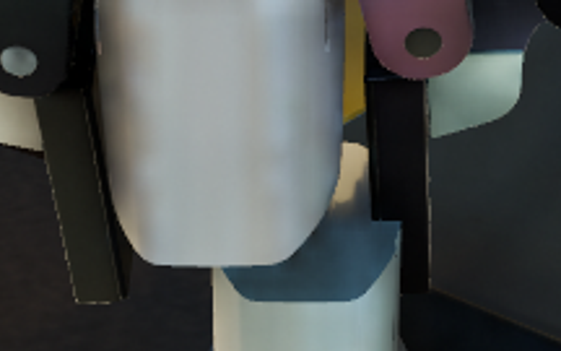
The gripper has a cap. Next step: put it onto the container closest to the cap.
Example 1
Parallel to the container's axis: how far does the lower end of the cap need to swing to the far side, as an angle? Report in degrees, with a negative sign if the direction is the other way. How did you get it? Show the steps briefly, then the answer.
If it were straight, the cap would be seen about 61° from end-on
It's seen about 59° from end-on
Its rear end leans 61 - 59 = 2° to the near side, so its lower end points to the far side
Final answer: -2
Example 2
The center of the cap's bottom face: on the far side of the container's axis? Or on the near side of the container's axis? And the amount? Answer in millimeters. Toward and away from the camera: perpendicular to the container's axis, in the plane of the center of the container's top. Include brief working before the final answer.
Lower end at (226, 164), container at (304, 216)
Gap along the axis ≈ 7.5 mm
Pushed straight on, it lands at (228, 215)
Its miss has a component of 2.3 px to the far side
Scale that way ≈ 4.04 px/mm
Offset = 2.3 / 4.04 = 0.6 mm
Final answer: far side, 0.6 mm
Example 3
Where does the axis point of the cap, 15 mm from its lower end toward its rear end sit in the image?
(221, 57)
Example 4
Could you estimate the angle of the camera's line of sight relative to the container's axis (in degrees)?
59 deg
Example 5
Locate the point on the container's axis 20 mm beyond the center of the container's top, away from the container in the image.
(303, 73)
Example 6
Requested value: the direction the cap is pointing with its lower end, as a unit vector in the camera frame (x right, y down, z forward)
[0.04, 0.75, 0.67]
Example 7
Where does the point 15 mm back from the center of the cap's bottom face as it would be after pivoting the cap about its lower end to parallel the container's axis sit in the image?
(222, 55)
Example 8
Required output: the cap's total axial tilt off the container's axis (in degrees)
2 deg
